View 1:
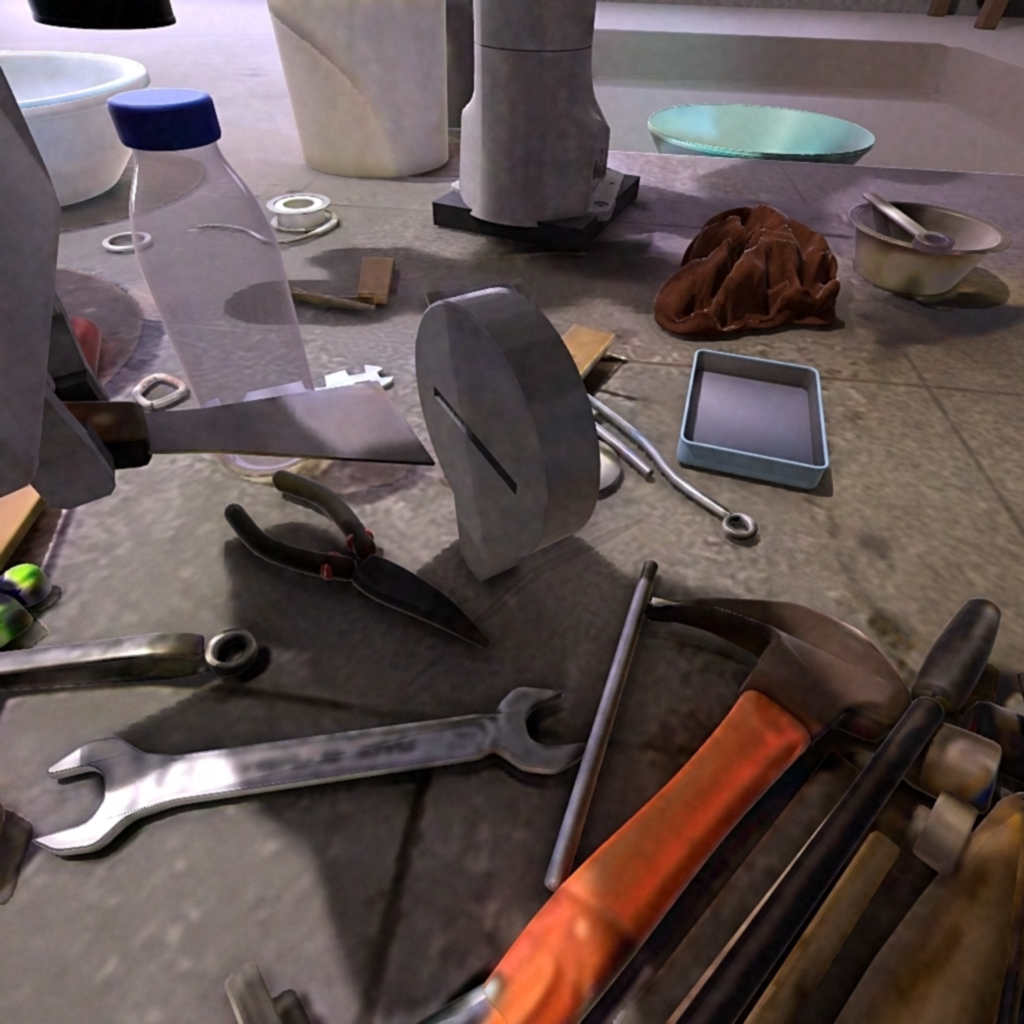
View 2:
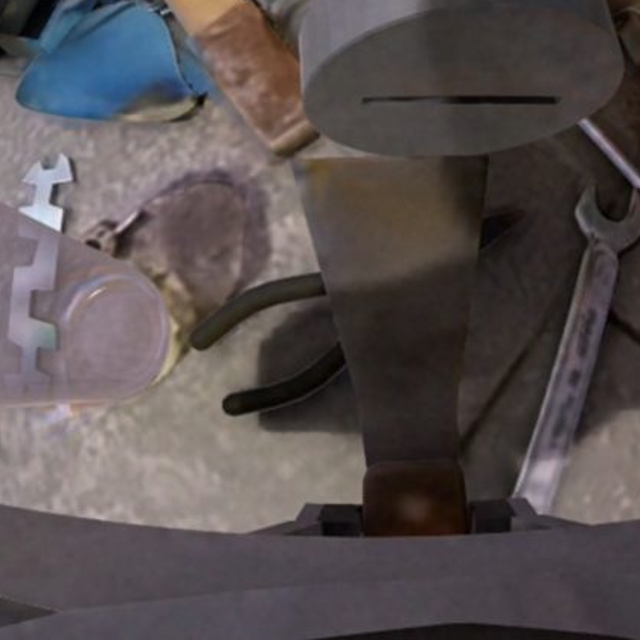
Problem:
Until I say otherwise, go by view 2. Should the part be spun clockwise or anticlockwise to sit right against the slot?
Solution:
clockwise
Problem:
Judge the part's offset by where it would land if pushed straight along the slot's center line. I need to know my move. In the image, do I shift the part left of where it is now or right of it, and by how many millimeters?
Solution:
Right of it, 26.1 mm
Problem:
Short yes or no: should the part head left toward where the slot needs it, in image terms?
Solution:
No
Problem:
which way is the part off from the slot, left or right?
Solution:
left
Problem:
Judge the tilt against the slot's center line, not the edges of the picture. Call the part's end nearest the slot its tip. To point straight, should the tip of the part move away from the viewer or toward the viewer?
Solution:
toward
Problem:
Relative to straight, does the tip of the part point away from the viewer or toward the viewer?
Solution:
away
